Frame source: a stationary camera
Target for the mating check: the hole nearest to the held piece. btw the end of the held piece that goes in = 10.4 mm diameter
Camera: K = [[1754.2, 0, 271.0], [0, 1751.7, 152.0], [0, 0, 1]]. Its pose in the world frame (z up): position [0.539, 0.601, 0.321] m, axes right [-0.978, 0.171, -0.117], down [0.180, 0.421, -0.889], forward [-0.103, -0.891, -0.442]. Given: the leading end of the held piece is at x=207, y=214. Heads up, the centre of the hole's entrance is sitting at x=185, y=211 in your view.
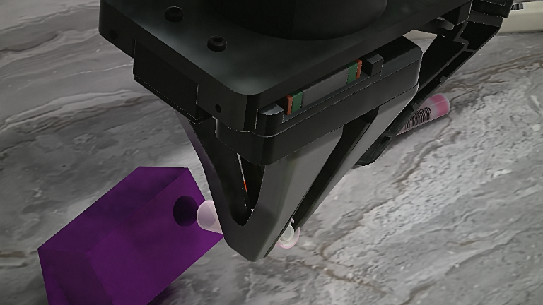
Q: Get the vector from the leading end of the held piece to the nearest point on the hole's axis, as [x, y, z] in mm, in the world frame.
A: [2.4, 0.9, 2.1]
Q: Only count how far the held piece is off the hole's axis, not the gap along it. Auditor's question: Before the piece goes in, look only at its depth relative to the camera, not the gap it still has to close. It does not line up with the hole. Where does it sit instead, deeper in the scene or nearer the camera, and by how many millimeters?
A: Deeper in the scene, 3.2 mm
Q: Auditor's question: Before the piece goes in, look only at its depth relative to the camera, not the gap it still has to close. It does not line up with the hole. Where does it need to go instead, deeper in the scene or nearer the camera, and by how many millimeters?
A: Nearer the camera, 3.2 mm
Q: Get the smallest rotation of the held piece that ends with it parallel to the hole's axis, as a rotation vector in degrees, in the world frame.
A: [6, 4, -1]
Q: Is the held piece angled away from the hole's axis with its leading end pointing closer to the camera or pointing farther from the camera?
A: closer
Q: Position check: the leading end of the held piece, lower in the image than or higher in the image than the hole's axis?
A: lower
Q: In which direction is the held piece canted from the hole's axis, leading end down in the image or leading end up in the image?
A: up
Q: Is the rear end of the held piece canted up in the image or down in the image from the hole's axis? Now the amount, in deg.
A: down, 6°
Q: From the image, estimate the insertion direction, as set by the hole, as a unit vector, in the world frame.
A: [0.54, -0.80, -0.26]
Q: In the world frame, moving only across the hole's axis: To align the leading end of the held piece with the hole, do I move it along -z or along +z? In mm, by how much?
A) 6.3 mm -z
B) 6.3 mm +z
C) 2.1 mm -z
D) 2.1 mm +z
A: D
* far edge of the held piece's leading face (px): x=218, y=215
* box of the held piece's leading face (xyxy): [196, 200, 219, 229]
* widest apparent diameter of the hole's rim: 32 px
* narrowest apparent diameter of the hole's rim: 25 px
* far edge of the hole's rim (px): x=198, y=211
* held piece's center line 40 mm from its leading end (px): x=286, y=233
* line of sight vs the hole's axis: 37°
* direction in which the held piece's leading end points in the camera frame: [-0.67, -0.12, 0.73]
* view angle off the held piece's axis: 42°
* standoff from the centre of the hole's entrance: 8.5 mm
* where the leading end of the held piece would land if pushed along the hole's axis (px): x=192, y=213
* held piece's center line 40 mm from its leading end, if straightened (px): x=282, y=219
